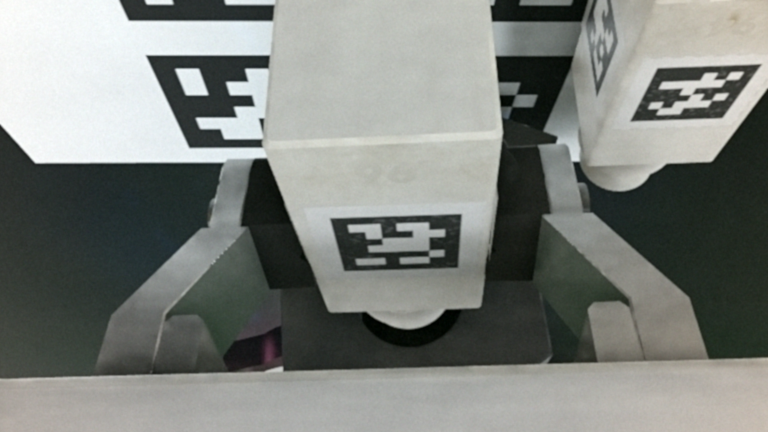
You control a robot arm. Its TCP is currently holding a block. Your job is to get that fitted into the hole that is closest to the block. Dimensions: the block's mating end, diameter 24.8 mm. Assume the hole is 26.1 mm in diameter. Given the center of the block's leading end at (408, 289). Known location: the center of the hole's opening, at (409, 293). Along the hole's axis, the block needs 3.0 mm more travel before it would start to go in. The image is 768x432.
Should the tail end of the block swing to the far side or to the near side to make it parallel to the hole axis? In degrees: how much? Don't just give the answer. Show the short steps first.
If it were straight, the block would be seen about 18° from end-on
It's seen about 22° from end-on
Its tail end leans 22 - 18 = 4° to the far side, so its leading end points to the near side
So: Near side, 4°
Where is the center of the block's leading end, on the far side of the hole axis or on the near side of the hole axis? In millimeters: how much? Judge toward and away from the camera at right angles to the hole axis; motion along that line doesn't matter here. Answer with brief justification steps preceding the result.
Leading end at (408, 289), hole at (409, 293)
Gap along the axis ≈ 3.0 mm
Pushed straight in, it lands at (408, 293)
Its miss has a component of 0.3 px to the far side
Scale that way ≈ 3.99 px/mm
Offset = 0.3 / 3.99 = 0.1 mm
So: Far side, 0.1 mm
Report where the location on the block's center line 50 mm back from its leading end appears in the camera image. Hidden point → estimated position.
(395, 180)
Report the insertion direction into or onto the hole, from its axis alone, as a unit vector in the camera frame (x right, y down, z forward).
[0.06, 0.40, 0.91]
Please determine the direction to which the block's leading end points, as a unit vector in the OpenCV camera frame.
[0.07, 0.47, 0.88]
